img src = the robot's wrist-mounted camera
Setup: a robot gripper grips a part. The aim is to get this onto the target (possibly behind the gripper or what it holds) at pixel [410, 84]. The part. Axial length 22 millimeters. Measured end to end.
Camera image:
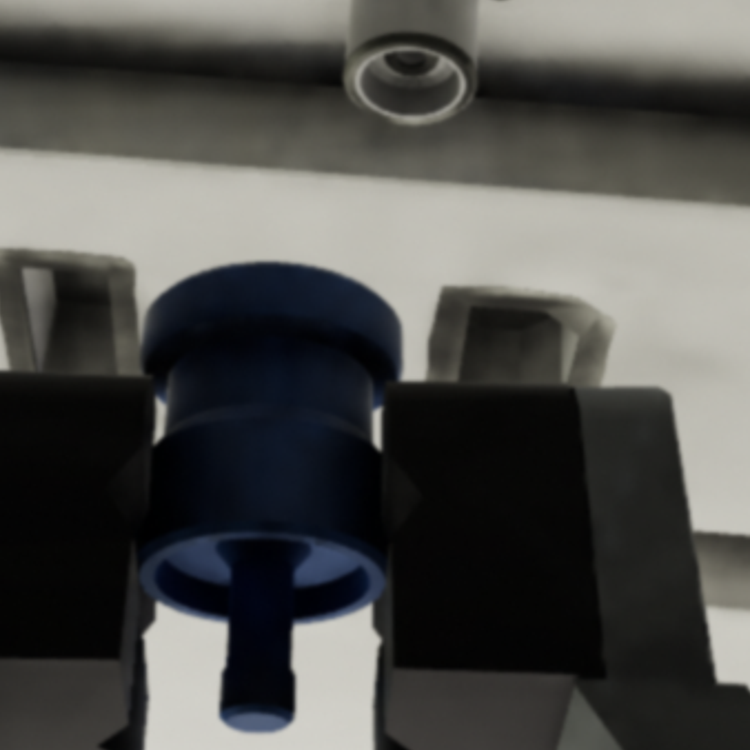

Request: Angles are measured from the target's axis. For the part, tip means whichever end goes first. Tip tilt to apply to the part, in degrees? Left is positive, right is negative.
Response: -3°

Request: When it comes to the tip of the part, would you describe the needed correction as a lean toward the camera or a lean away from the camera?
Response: Away

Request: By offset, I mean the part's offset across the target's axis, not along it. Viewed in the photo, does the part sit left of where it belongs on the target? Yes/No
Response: Yes

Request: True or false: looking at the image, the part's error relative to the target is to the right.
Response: False

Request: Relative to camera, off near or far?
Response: Far
